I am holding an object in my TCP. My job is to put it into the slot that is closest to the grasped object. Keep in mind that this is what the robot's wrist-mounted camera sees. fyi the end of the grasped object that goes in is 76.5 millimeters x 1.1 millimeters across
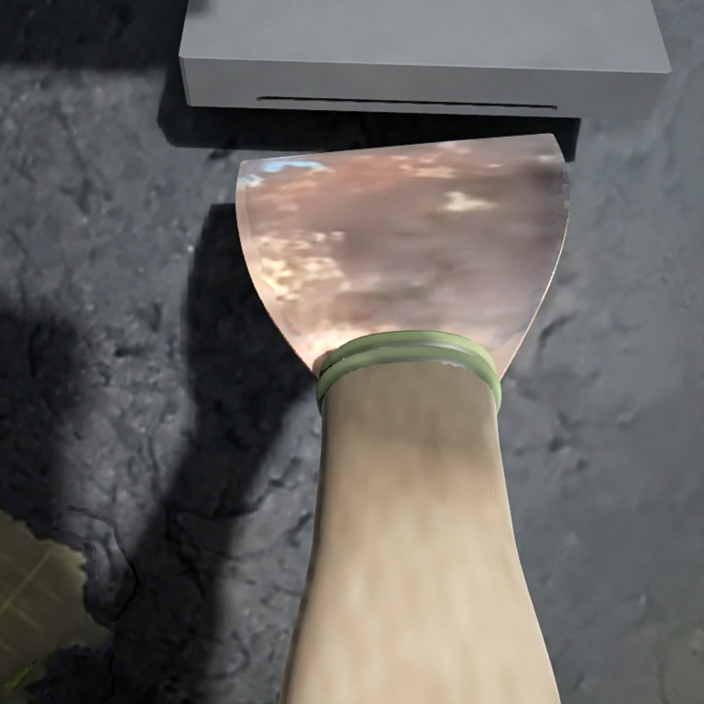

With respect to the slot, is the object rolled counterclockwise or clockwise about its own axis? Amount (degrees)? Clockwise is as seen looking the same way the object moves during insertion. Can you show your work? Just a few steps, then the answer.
Across its leading end, its midline runs from (243, 160) to (552, 134)
Matched to the slot, that would run from (240, 139) to (550, 155)
So it's rolled about 8° counterclockwise
=> counterclockwise, 8°

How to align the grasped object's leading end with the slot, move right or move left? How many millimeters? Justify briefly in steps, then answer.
Leading end at (395, 147), slot at (407, 103)
Gap along the axis ≈ 15.7 mm
Pushed straight in, it lands at (394, 103)
Its miss has a component of 13.6 px left
Scale that way ≈ 3.92 px/mm
Offset = 13.6 / 3.92 = 3.5 mm
=> right, 3.5 mm

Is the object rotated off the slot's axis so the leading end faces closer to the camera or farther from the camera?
farther
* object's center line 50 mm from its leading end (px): (397, 245)
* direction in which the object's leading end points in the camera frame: [0.03, -0.59, 0.81]
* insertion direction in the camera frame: [0.01, -0.85, 0.53]
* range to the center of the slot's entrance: 22.2 cm
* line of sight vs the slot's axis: 41°
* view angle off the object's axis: 22°
